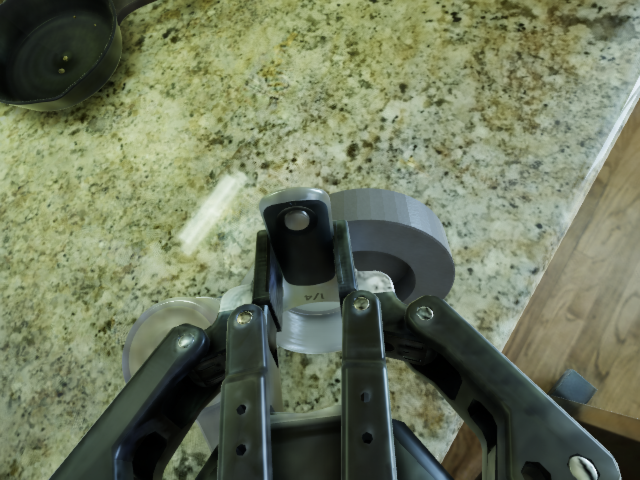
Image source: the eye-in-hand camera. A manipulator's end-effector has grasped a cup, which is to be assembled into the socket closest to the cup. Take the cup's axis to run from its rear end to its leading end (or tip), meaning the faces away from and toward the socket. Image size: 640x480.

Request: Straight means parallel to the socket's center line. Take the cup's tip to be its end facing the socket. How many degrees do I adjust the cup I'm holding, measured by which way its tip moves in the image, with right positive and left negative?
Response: 6°

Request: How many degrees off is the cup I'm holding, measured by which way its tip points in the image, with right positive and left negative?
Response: -6°

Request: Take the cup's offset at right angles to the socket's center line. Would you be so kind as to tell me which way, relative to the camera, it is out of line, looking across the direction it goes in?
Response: Toward the camera

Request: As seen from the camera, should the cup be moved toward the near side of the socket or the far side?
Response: far

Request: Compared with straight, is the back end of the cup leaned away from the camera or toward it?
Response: Away from the camera

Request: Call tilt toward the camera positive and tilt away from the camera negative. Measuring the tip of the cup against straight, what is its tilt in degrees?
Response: +2°
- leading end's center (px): x=319, y=291
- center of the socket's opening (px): x=363, y=284
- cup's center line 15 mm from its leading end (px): x=321, y=313
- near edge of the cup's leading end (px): x=317, y=263
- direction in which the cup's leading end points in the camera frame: [-0.06, -0.74, 0.67]
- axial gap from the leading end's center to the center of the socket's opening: 8.1 mm
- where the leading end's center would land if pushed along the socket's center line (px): x=319, y=280
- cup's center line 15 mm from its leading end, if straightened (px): x=318, y=312
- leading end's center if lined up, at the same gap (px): x=364, y=295
